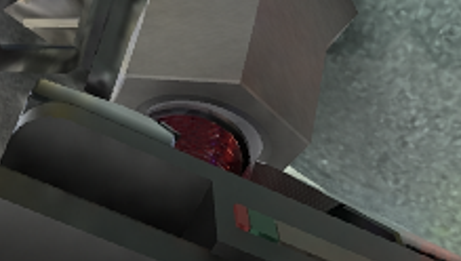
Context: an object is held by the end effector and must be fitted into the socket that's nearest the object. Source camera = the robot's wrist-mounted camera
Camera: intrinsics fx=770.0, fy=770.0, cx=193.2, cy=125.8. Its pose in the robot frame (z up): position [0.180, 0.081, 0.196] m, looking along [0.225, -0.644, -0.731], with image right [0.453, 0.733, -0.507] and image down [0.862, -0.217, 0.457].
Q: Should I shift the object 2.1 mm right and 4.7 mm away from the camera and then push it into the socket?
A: No. Tilt the object's tail end 13° away from the camera, pivoting on its leading end. Then make that move, and guide it straight in.
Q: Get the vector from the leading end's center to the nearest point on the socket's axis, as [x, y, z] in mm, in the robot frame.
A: [4.1, -2.1, -2.3]
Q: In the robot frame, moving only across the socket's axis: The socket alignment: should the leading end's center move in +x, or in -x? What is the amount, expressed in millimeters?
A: 4.1 mm +x
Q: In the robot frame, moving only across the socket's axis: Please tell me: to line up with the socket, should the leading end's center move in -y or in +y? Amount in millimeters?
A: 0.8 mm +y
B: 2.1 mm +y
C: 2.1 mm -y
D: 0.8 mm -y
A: C
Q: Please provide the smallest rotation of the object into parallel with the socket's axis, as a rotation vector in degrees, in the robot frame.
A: [9, 8, -5]
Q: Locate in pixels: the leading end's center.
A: [189, 149]
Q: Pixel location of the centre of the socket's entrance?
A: [200, 137]
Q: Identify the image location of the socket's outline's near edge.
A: [209, 104]
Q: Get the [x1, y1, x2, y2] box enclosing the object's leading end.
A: [129, 103, 250, 190]
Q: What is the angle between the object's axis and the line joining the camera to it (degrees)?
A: 47
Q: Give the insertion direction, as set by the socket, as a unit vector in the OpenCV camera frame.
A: [0.22, -0.82, 0.52]
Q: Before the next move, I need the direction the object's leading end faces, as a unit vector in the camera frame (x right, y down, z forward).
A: [0.16, -0.69, 0.71]
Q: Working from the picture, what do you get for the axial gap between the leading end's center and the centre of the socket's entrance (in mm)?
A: 7.1
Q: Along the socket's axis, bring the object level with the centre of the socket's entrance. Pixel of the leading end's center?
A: [195, 125]
